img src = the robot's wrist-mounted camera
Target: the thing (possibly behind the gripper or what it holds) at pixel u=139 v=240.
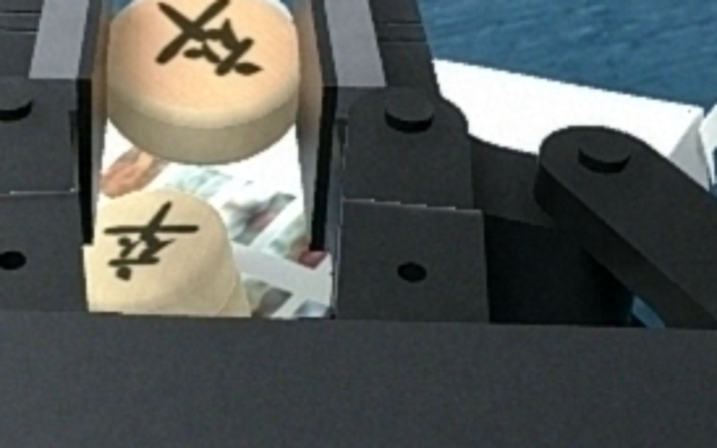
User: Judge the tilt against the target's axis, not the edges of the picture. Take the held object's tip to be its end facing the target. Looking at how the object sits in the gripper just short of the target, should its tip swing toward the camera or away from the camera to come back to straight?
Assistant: Its tip should swing 11° toward the camera.
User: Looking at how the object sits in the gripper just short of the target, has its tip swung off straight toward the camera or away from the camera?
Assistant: Its tip has swung 11° away from the camera.
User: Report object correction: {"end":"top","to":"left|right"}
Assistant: {"end":"top","to":"left"}
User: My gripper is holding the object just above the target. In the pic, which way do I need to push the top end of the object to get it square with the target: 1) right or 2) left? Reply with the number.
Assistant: 2
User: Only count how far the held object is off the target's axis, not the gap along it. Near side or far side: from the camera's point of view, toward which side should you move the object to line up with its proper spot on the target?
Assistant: Far side
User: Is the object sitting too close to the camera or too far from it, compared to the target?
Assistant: Too close
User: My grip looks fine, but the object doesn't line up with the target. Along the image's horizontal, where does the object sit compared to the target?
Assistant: To the right of it.
